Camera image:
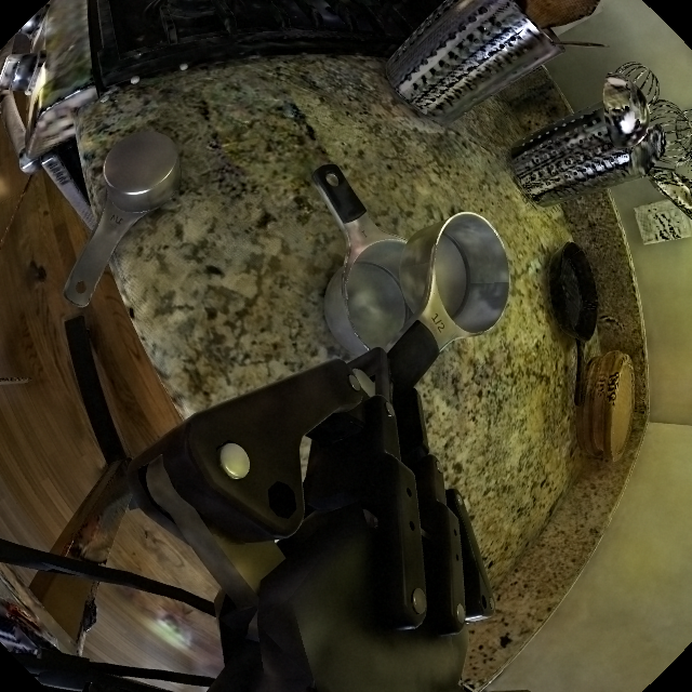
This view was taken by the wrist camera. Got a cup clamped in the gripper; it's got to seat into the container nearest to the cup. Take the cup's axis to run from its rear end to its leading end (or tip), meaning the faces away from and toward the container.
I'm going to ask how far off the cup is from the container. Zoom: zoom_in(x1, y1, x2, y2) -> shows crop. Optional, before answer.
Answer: zoom_in(280, 110, 570, 400)
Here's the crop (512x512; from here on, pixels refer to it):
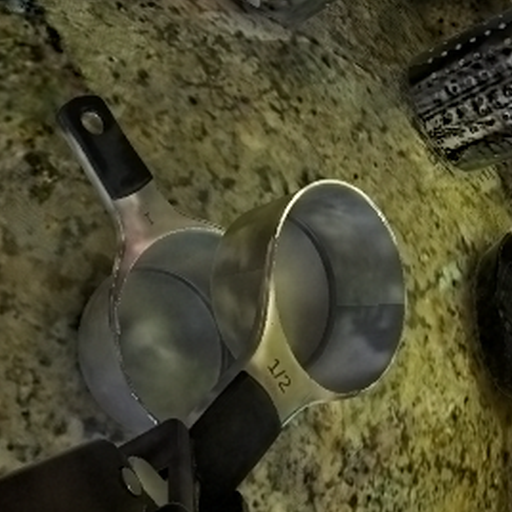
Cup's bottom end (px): [276, 293]
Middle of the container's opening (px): [216, 333]
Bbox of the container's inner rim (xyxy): [118, 230, 294, 443]
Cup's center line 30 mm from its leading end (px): [338, 288]
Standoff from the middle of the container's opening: 21.0 mm
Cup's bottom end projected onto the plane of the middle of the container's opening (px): [241, 304]
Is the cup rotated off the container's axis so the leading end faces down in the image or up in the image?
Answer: Up
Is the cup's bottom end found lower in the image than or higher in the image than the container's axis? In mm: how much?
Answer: Higher, 8.6 mm
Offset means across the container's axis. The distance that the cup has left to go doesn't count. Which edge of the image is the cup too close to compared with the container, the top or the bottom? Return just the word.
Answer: top
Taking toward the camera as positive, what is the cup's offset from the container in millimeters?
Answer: -16.5 mm
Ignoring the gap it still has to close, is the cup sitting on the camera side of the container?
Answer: No
